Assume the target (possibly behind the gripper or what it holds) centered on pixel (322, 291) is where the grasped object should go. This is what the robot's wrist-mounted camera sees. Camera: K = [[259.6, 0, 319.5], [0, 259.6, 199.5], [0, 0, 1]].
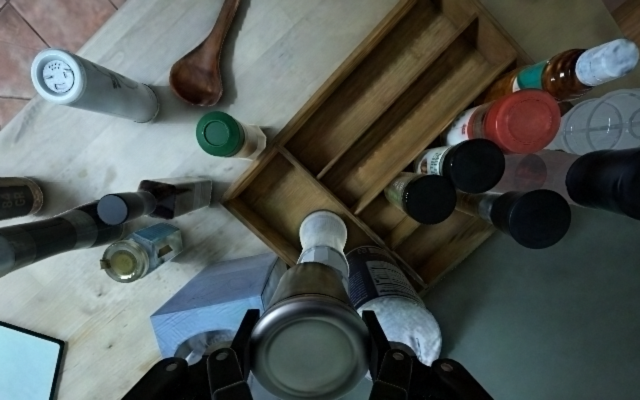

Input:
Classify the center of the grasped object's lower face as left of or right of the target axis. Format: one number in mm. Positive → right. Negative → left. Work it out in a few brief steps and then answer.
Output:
Leading end at (310, 291), target at (322, 291)
Gap along the axis ≈ 4.6 mm
Pushed straight on, it lands at (311, 288)
Its miss has a component of 11.0 px left
Scale that way ≈ 1.33 px/mm
Offset = 11.0 / 1.33 = 8.3 mm
Final answer: -8.3
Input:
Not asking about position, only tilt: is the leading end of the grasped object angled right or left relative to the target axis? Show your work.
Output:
Leading end at (310, 291)
50 mm back along its center line: (310, 342)
If it were straight, that would be at (306, 335)
The difference has a component of 5.0 px right
At about 1.83 px/mm, that's 5.0 / 1.83 = 2.7 mm
Its rear end leans asin(2.7 / 50) = 3° that way, so its leading end points left
Final answer: Left
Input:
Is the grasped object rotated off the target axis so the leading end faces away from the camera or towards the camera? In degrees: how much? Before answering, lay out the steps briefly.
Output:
Leading end at (310, 291)
50 mm back along its center line: (310, 342)
If it were straight, that would be at (306, 335)
The difference has a component of 6.3 px away from the camera
At about 1.67 px/mm, that's 6.3 / 1.67 = 3.8 mm
Its rear end leans asin(3.8 / 50) = 4° that way, so its leading end points towards the camera
Final answer: Towards, 4°
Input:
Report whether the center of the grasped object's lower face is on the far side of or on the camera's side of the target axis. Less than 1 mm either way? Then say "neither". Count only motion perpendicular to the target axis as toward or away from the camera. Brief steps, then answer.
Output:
Leading end at (310, 291), target at (322, 291)
Gap along the axis ≈ 4.6 mm
Pushed straight on, it lands at (311, 288)
Its miss has a component of 2.2 px towards the camera
Scale that way ≈ 1.25 px/mm
Offset = 2.2 / 1.25 = 1.8 mm
Final answer: Camera's side
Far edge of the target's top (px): (320, 317)
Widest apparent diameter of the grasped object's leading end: 66 px
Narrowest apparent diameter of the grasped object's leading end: 59 px
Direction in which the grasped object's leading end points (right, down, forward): [-0.03, -0.22, 0.98]
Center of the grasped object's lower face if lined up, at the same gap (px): (322, 294)
